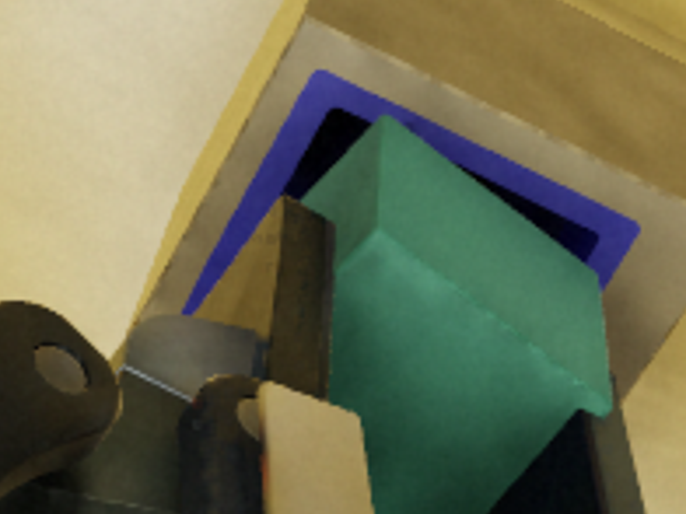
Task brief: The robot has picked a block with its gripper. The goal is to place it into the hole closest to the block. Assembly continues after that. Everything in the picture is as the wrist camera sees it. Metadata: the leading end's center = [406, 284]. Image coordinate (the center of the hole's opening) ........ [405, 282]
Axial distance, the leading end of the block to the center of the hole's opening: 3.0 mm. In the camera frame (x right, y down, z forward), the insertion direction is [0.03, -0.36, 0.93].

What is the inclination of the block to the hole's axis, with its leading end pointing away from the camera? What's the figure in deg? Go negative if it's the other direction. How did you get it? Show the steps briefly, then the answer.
If it were straight, the block would be seen about 34° from end-on
It's seen about 34° from end-on
Its rear end leans 34 - 34 = 0°
Answer: 0
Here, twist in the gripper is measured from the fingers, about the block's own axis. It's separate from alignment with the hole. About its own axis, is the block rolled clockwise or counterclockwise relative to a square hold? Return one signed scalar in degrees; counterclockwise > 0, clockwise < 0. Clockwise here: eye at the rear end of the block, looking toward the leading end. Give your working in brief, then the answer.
Across its leading end, its midline runs from [293, 202] to [514, 363]
Square in the fingers, that would run from [281, 216] to [526, 350]
So it's rolled about 8° clockwise
Answer: -8
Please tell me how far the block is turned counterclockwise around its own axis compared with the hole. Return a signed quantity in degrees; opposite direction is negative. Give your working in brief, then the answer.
Across its leading end, its midline runs from [293, 202] to [514, 363]
Matched to the hole, that would run from [273, 228] to [534, 338]
So it's rolled about 14° clockwise
Answer: -14
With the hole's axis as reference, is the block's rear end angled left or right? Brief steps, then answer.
Leading end at [406, 284]
20 mm back along its center line: [407, 388]
If it were straight, that would be at [392, 389]
The difference has a component of 14.2 px right
At about 9.1 px/mm, that's 14.2 / 9.1 = 1.6 mm
Its rear end leans asin(1.6 / 20) = 5° that way, so its leading end points left
Answer: Right
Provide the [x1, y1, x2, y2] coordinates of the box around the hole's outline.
[206, 103, 609, 446]
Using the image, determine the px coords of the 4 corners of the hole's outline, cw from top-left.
[331, 103], [609, 237], [471, 446], [206, 325]
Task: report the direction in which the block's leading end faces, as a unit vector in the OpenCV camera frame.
[-0.05, -0.35, 0.93]
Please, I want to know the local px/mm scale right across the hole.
8.1
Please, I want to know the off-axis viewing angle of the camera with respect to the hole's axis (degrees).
34
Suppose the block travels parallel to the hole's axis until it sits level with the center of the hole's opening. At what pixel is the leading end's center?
[408, 270]
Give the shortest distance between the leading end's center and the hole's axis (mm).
1.7
